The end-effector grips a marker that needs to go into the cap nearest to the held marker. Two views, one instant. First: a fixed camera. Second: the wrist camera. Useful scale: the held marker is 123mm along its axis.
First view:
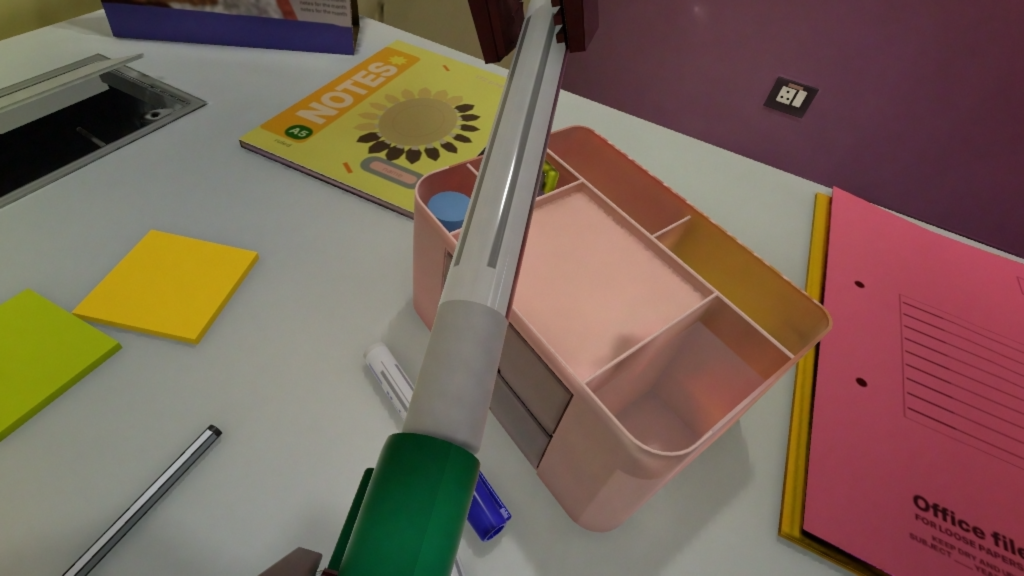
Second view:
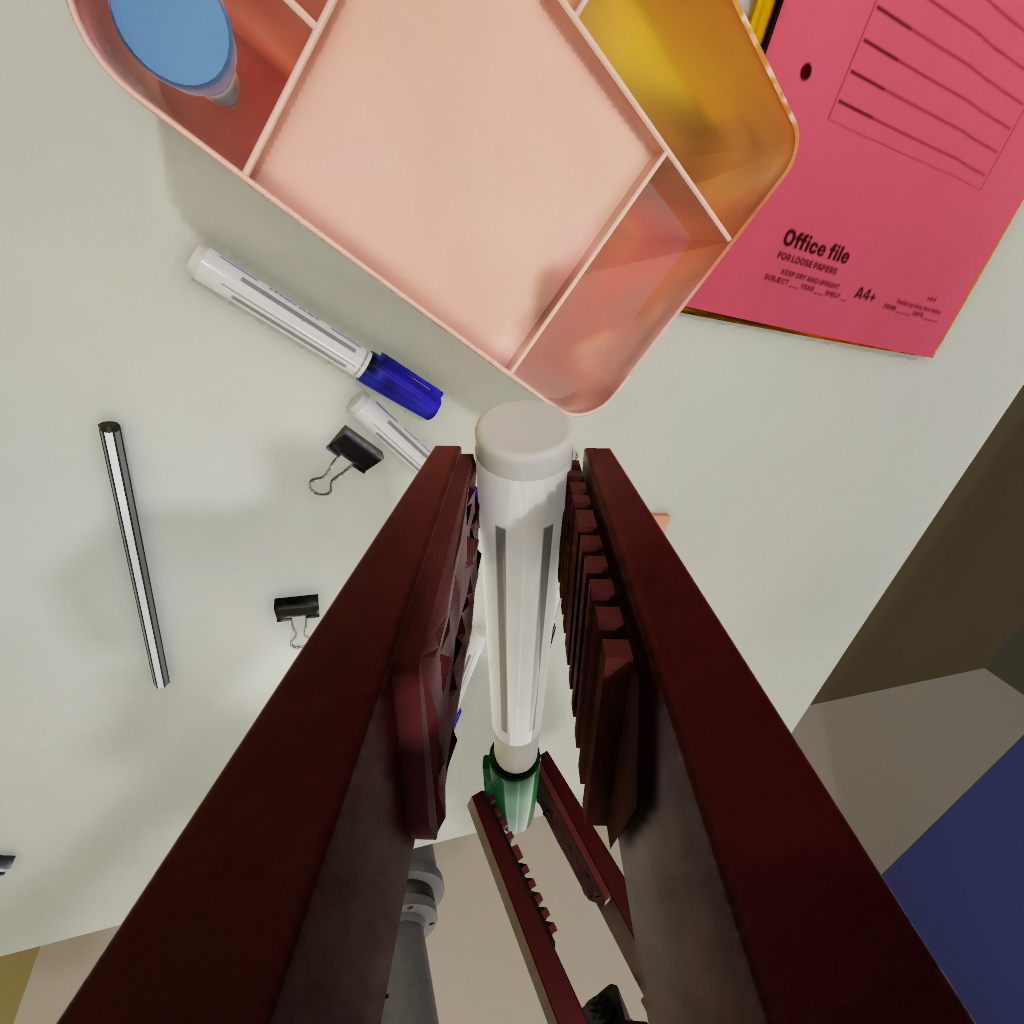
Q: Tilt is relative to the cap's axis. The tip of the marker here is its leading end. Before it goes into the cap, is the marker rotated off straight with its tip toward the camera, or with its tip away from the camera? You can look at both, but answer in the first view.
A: It's rotated with its tip away from the camera.
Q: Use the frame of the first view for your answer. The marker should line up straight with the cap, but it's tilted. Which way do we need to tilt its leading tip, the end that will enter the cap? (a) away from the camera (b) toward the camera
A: b
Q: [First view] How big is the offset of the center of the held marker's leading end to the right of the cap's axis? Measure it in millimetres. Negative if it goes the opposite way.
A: 0.6
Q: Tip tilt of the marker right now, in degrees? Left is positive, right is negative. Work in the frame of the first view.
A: -3°
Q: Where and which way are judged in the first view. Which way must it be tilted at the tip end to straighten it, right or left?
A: left
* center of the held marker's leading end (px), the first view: (439, 446)
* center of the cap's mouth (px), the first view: (433, 453)
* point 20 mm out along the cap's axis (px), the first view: (466, 349)
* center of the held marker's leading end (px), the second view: (515, 751)
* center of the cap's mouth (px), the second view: (514, 755)
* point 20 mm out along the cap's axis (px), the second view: (514, 721)
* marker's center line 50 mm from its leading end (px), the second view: (517, 677)
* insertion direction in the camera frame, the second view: [0.01, 0.79, 0.62]
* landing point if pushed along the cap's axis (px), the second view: (516, 753)
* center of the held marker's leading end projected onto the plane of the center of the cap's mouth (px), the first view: (436, 455)
